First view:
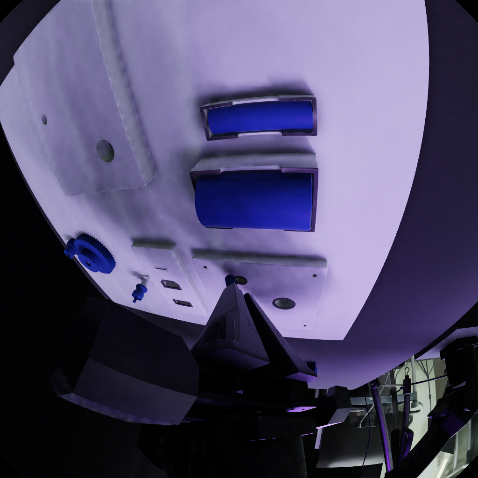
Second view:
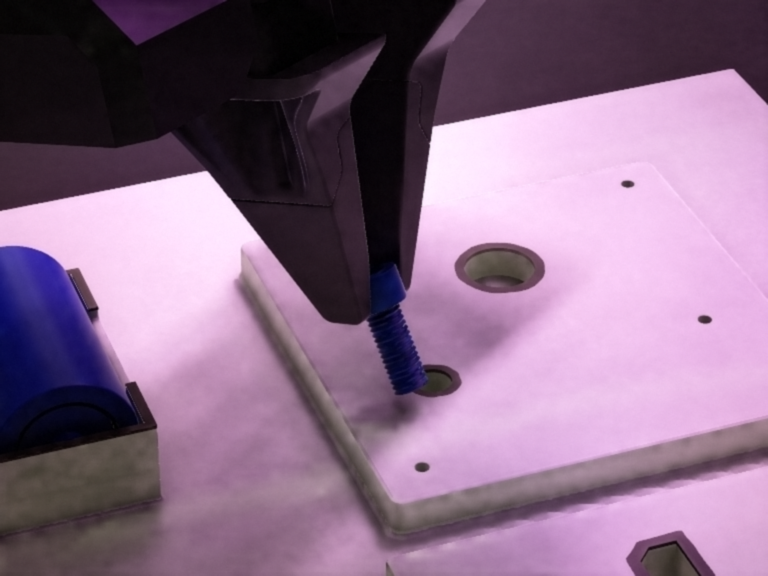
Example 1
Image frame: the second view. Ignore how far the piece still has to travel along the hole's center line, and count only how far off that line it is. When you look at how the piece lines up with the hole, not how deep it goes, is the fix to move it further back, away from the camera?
Yes

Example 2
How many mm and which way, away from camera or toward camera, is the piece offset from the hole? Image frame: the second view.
9.1 mm toward the camera.

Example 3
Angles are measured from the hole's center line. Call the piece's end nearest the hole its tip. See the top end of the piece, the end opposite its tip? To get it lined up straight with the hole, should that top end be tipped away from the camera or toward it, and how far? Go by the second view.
Toward the camera, 21 degrees.

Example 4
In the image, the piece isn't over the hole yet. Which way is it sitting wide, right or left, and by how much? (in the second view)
Left, 4.8 mm

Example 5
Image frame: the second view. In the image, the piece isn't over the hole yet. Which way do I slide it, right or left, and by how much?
Right, 4.8 mm

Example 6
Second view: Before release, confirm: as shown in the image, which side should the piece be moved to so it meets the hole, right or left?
Right

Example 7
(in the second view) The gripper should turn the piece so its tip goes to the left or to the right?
So the tip goes to the left.

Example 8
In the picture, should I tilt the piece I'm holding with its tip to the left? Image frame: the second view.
Yes
